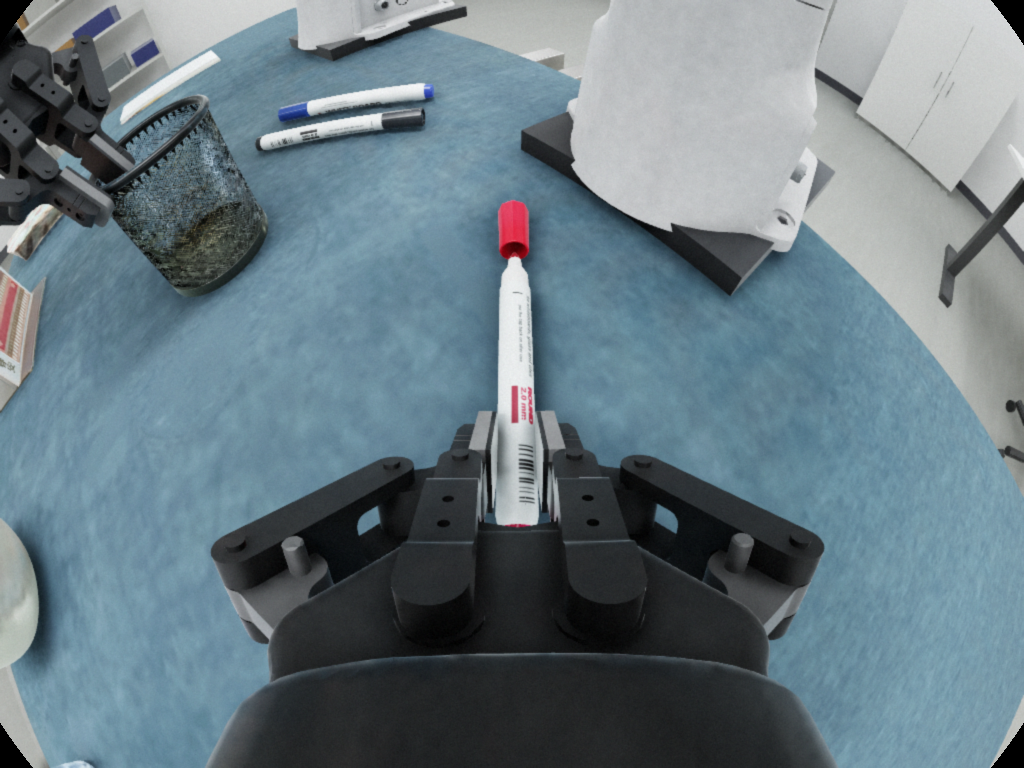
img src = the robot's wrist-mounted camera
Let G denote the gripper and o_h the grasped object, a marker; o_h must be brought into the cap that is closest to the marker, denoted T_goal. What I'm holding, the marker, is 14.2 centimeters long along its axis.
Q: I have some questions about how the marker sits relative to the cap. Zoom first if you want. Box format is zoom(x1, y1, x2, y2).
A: zoom(460, 210, 560, 310)
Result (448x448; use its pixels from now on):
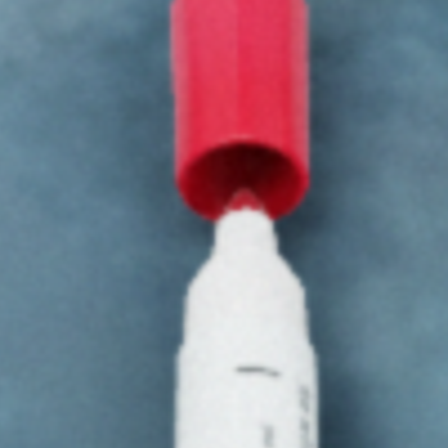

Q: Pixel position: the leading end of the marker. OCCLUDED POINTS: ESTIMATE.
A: (244, 194)

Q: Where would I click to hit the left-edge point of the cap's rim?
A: (185, 185)

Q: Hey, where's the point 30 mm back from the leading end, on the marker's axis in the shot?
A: (246, 387)

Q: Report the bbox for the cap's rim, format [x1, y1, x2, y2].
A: [185, 143, 300, 221]

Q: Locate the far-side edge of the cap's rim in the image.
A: (244, 221)

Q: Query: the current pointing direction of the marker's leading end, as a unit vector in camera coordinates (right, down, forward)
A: [0.00, -0.87, 0.49]

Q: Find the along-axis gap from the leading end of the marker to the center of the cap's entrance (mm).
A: 2 mm

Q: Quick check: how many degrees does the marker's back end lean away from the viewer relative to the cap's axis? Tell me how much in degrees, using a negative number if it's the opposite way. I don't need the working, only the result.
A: -4

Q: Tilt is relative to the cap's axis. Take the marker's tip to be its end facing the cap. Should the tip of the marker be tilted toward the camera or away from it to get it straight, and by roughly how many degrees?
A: Toward the camera, 4°

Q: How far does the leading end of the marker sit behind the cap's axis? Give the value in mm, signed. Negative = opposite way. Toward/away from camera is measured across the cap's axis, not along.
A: 0
